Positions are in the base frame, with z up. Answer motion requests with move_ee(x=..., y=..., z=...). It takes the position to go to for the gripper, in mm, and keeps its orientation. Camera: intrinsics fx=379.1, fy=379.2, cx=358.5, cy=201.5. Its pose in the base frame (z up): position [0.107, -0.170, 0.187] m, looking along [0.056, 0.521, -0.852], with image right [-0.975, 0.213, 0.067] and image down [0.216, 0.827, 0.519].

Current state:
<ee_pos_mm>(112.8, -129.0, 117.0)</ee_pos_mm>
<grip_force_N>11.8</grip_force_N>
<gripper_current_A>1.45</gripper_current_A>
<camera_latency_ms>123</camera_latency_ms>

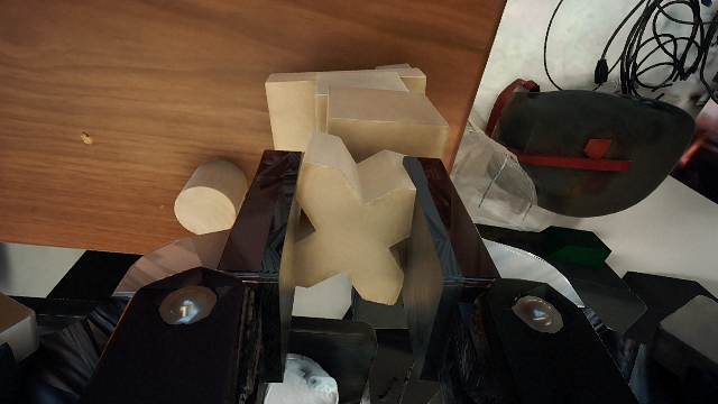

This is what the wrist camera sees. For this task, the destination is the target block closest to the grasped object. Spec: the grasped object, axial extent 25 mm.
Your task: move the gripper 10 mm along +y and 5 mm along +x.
move_ee(x=117.8, y=-119.0, z=117.0)

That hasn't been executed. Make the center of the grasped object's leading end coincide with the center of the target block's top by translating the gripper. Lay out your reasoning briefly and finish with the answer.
Now at (112.8, -129.0, 117.0)
Move by (-8.9, 1.4, -5.4)
x: 112.8 - 8.9 = 103.9
y: -129.0 + 1.4 = -127.6
z: 117.0 - 5.4 = 111.6
=> move_ee(x=103.9, y=-127.6, z=111.6)
